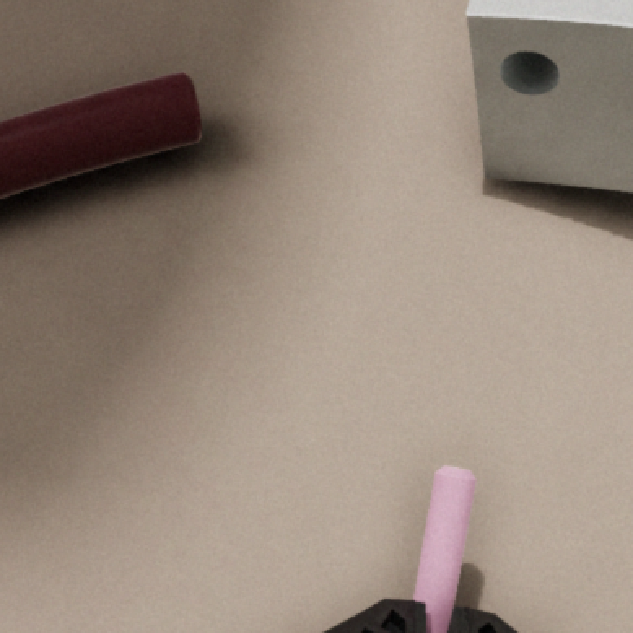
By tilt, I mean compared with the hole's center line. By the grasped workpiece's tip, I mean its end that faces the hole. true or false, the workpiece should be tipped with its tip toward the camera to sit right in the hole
false
